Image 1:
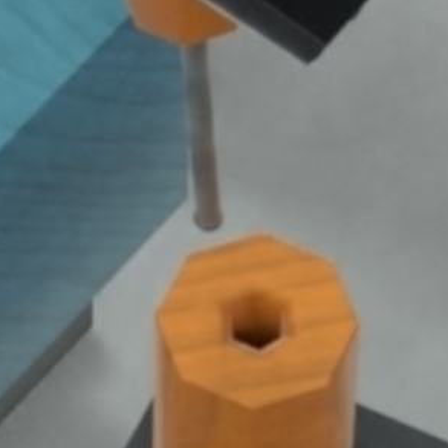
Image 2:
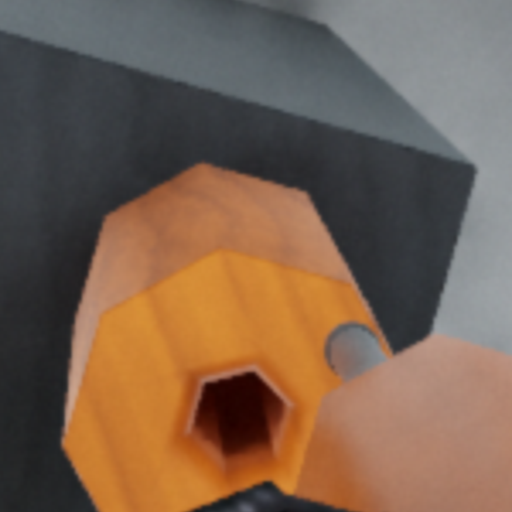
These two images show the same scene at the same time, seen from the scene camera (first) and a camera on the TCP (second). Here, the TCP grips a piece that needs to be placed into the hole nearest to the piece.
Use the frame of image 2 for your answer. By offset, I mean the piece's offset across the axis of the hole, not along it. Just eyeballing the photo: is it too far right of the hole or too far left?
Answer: It's too far right.
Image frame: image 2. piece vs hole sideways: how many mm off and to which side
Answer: 6.5 mm, right
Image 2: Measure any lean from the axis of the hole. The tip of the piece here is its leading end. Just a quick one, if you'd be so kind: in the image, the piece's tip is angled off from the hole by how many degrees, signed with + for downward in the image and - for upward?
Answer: +3°
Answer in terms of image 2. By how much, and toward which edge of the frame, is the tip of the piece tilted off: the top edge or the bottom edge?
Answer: 3° toward the bottom edge
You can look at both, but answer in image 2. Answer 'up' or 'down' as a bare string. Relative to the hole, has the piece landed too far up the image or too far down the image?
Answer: up
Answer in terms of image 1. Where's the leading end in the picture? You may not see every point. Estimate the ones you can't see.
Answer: [209, 225]
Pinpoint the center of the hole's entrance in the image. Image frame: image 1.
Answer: [257, 318]
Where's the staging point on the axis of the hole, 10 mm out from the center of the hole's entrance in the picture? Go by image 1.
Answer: [258, 275]
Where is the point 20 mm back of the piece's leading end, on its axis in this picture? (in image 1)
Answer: [201, 131]
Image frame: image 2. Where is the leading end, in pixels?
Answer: [349, 346]
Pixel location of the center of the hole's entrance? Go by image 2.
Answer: [240, 424]
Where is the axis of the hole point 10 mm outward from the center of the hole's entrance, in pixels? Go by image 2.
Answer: [248, 461]
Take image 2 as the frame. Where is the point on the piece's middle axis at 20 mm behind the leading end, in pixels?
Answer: [383, 397]
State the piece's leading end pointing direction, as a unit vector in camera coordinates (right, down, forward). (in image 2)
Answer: [-0.05, 0.06, 1.00]
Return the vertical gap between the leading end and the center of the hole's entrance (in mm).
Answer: 8.4 mm
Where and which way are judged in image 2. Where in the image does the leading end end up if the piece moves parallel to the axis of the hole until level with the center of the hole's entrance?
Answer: [338, 321]
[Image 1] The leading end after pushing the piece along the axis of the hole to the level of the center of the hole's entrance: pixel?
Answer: [208, 262]
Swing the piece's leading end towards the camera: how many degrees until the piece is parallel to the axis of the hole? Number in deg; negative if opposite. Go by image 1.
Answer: -1
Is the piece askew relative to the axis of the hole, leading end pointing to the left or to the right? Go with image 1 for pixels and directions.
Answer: right
